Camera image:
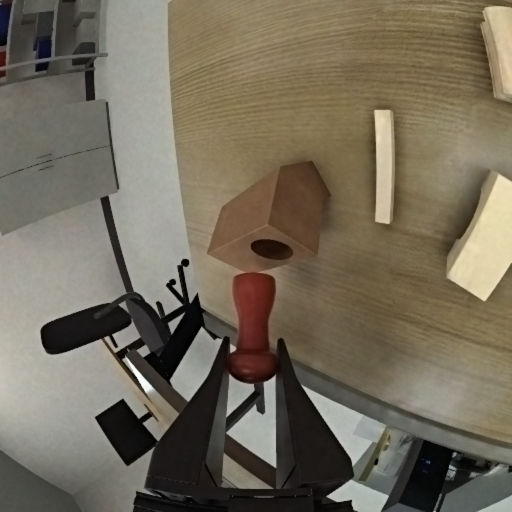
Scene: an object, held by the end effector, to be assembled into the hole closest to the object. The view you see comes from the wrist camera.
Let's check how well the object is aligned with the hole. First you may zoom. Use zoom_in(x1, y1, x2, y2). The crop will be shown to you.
zoom_in(130, 170, 360, 400)
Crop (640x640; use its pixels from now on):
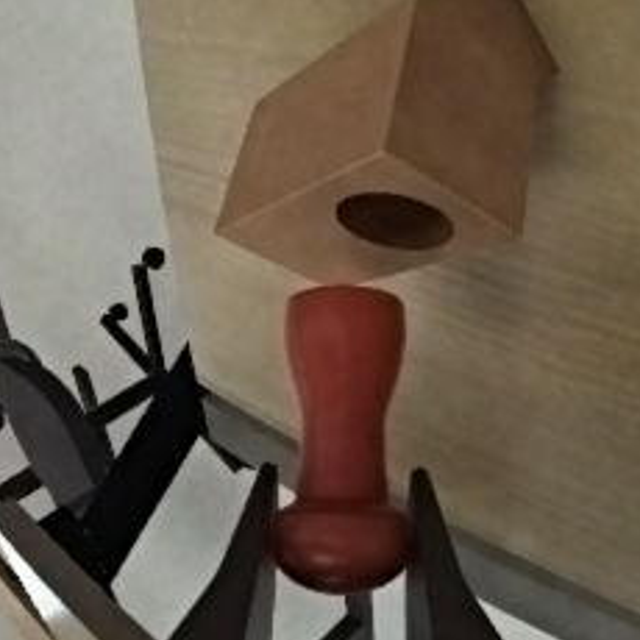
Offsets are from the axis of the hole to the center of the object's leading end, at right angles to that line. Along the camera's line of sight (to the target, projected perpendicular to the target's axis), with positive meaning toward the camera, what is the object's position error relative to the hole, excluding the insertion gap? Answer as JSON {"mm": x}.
{"mm": -2.2}
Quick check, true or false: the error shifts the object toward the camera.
False
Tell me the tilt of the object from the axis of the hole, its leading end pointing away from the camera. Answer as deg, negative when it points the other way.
-1
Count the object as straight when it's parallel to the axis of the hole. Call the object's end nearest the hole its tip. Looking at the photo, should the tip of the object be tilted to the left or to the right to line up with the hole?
To the right.
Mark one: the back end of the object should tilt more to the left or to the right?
left
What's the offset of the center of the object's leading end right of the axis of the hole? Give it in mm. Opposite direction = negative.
-6.6
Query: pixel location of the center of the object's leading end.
[345, 303]
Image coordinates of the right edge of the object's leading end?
[404, 305]
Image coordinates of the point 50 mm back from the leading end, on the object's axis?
[341, 555]
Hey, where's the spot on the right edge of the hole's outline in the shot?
[453, 235]
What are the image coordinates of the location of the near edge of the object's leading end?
[348, 283]
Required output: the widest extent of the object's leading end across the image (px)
119 px
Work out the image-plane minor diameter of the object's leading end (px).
38 px
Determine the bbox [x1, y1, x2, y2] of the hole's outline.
[335, 192, 454, 250]
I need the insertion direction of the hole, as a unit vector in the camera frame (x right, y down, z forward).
[0.20, -0.89, 0.41]
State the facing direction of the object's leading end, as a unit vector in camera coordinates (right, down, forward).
[0.01, -0.92, 0.40]
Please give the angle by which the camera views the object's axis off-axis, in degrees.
72°
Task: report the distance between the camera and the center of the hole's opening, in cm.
15.1 cm
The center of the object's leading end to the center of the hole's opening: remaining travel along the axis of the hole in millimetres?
18.9 mm
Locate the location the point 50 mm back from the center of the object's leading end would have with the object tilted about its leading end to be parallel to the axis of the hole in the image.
[290, 549]
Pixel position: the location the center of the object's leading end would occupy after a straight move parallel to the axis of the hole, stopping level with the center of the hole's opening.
[363, 221]
